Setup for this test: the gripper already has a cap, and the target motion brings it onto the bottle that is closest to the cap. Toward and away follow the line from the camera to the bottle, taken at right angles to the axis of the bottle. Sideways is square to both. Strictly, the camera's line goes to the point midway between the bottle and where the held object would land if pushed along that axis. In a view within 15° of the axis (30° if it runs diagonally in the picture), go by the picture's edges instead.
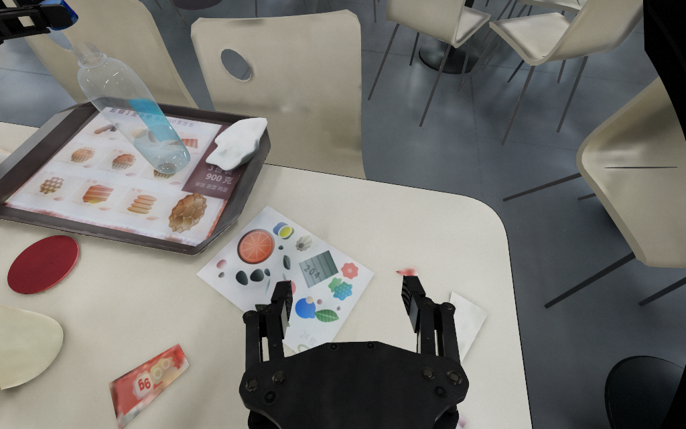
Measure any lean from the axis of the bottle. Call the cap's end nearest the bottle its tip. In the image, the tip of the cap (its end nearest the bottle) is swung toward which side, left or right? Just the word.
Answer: right
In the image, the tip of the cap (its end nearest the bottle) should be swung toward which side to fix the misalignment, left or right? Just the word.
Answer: left
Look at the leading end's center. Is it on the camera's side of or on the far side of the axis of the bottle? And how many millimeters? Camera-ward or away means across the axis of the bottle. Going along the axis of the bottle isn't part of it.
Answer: Can't tell exactly from this view: somewhere between 0.0 mm and 10.0 mm to the far side. I'd look again from closer, or from another side.
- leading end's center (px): x=64, y=22
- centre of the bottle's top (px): x=82, y=46
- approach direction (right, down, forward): [-0.01, 0.51, 0.86]
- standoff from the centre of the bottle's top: 23.1 mm
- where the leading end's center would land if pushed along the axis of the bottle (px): x=81, y=44
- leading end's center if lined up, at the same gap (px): x=64, y=24
